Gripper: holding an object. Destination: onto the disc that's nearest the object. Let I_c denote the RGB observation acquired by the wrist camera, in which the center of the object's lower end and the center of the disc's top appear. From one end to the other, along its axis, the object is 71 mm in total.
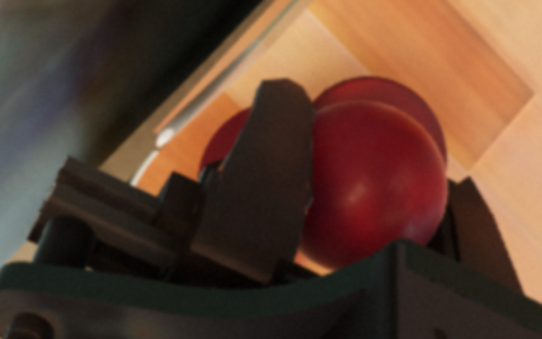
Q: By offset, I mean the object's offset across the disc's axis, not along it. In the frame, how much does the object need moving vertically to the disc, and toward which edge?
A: 6.2 mm, toward the top edge
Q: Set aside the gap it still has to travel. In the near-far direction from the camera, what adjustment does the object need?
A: Move it farther from the camera.
